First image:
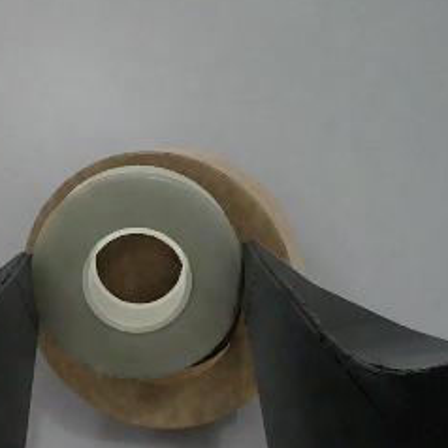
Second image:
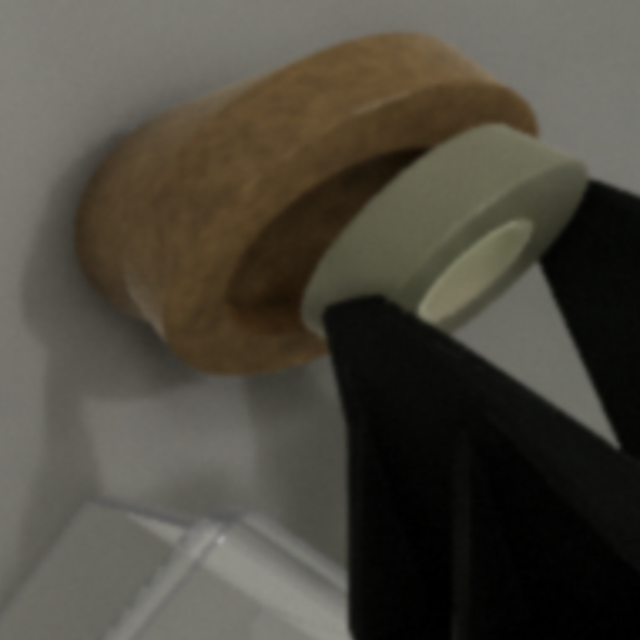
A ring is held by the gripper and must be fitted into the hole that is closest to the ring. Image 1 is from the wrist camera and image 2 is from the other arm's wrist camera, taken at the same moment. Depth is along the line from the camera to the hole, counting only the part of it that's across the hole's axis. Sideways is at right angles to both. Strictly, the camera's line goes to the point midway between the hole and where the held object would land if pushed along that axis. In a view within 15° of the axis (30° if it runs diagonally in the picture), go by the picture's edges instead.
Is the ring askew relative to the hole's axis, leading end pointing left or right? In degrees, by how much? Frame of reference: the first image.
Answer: 17 degrees left

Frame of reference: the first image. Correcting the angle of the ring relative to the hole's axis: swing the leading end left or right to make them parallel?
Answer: right

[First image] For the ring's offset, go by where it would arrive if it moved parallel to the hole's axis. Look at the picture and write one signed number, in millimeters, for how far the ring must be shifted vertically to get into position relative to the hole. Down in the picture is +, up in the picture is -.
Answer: +12.1 mm

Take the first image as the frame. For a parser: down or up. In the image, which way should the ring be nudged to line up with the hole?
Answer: down
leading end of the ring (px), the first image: (139, 261)
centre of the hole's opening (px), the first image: (149, 297)
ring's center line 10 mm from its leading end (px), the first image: (137, 272)
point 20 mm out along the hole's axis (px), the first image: (122, 317)
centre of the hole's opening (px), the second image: (339, 249)
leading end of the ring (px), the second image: (398, 232)
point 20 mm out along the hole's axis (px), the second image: (389, 300)
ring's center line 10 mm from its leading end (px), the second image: (439, 255)
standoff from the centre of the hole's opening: 12.0 mm
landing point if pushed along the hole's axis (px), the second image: (367, 202)
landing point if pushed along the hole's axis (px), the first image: (154, 252)
